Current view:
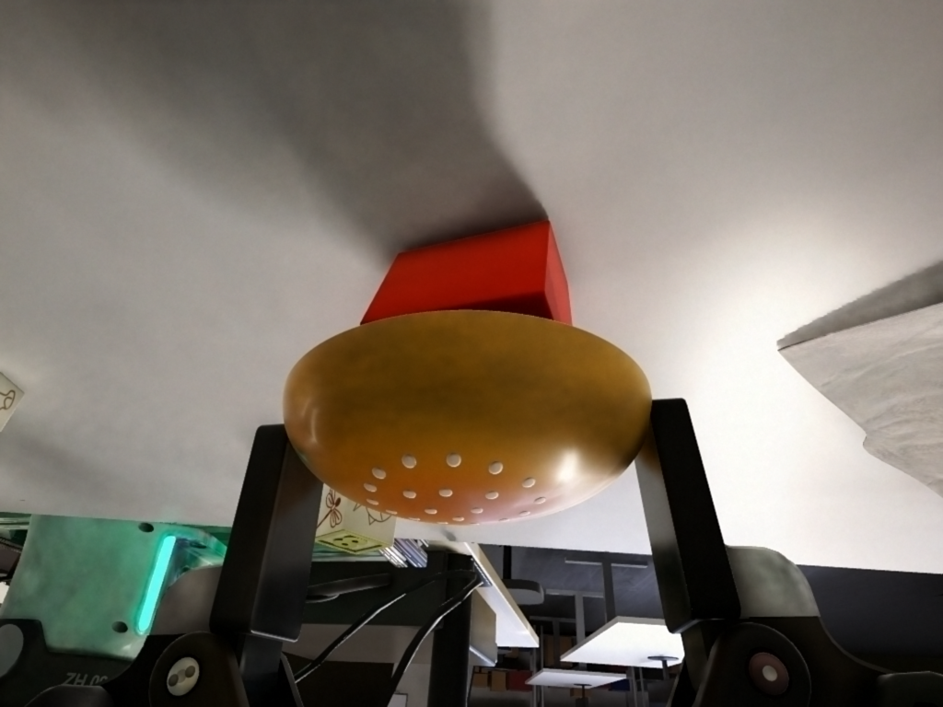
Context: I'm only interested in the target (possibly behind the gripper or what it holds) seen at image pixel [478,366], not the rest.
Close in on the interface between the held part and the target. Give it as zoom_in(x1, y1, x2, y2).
zoom_in(160, 70, 730, 640)
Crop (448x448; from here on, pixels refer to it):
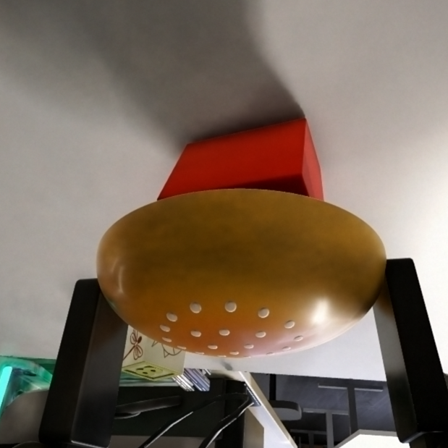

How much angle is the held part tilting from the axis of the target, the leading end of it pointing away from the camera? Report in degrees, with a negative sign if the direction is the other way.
-3

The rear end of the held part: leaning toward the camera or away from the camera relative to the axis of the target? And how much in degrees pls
Away, 3 degrees

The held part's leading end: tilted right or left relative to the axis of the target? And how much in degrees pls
Left, 3 degrees

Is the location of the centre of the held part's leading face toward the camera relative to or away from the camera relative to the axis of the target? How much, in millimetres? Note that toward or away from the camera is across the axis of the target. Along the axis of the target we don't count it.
0 mm

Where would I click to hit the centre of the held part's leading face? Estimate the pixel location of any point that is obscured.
x=241, y=271

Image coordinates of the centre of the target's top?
x=250, y=233

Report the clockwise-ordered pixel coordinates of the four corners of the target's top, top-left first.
x=153, y=200, x=303, y=174, x=331, y=260, x=213, y=274

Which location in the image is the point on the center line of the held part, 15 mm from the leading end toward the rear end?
x=241, y=326

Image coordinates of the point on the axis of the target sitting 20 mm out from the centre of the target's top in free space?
x=246, y=297

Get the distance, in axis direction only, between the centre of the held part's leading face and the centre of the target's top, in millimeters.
13 mm

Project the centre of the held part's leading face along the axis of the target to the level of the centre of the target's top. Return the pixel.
x=244, y=232
